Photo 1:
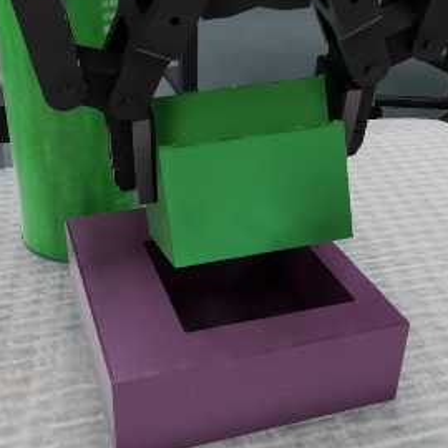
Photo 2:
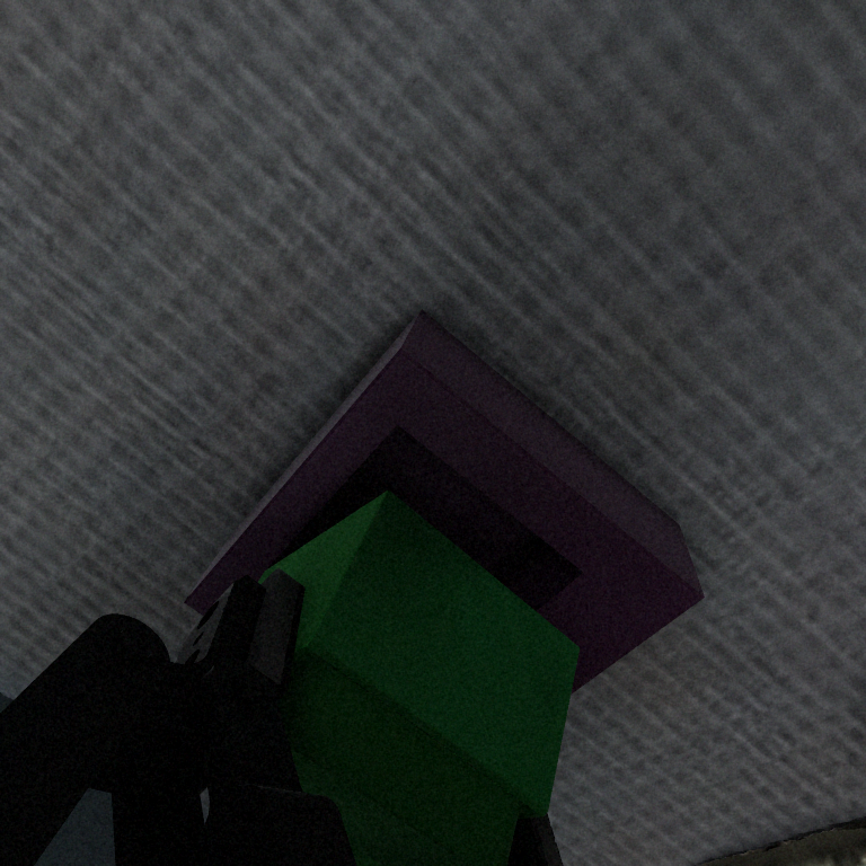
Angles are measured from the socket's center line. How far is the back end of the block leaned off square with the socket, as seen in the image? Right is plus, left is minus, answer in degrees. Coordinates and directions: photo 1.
-9°

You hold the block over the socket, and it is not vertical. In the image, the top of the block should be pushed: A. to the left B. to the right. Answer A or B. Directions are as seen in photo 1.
B

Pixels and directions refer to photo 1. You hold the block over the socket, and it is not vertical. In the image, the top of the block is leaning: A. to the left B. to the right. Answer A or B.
A

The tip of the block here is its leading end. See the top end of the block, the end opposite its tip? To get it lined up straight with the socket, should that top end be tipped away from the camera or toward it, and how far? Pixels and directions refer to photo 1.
Toward the camera, 18 degrees.

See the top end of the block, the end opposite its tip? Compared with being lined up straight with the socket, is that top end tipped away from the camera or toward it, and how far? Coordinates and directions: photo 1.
Away from the camera, 18 degrees.

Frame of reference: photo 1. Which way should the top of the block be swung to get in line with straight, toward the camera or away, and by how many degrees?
Toward the camera, 18°
